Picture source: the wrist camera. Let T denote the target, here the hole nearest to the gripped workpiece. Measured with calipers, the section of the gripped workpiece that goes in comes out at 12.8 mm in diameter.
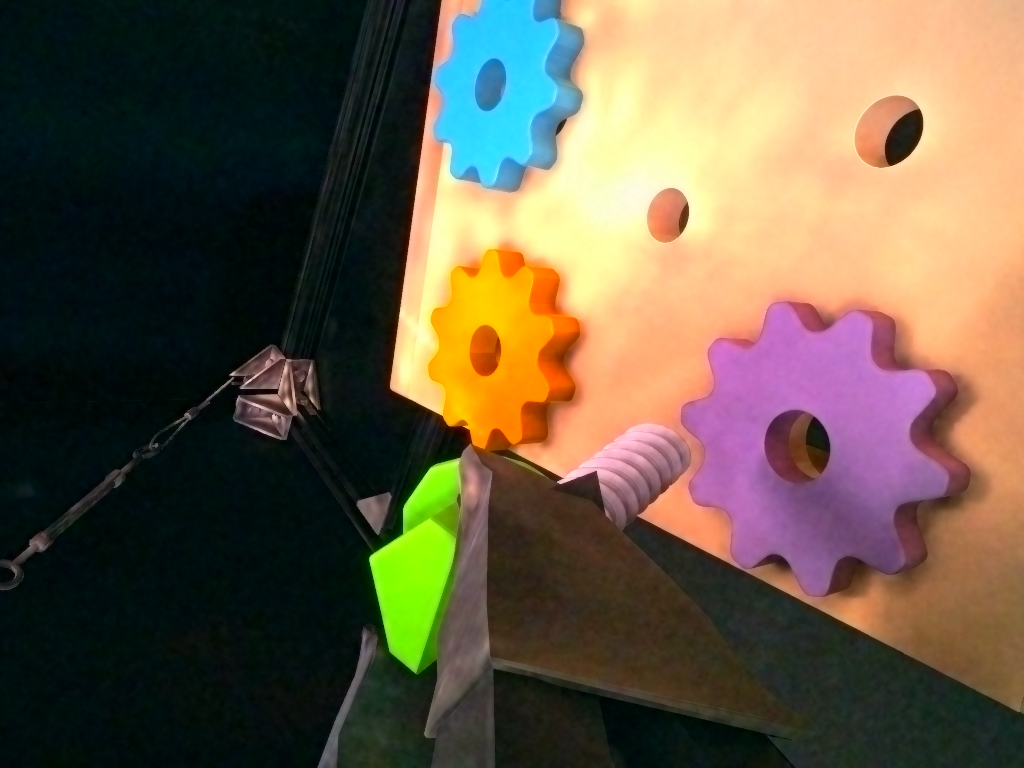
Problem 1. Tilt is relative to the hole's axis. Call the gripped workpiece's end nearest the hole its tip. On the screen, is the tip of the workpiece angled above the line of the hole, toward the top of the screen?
Yes
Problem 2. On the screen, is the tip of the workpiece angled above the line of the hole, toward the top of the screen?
Yes
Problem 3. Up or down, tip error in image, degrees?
Up 18°
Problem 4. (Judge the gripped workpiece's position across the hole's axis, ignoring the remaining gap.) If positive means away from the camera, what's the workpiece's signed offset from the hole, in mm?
+10.9 mm
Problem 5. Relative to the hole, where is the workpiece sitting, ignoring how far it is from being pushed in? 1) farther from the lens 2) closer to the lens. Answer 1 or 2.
1
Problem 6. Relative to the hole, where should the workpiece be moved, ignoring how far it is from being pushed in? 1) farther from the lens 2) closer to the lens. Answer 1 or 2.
2
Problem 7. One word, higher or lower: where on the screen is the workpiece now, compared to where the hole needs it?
higher
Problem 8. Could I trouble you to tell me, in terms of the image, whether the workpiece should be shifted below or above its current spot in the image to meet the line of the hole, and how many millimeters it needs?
Below, 1.9 mm
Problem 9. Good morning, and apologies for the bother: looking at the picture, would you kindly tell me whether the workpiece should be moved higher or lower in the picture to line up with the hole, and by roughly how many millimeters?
Lower, by 1.9 mm
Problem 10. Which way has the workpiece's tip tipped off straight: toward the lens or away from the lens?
Away from the lens, by 11°.
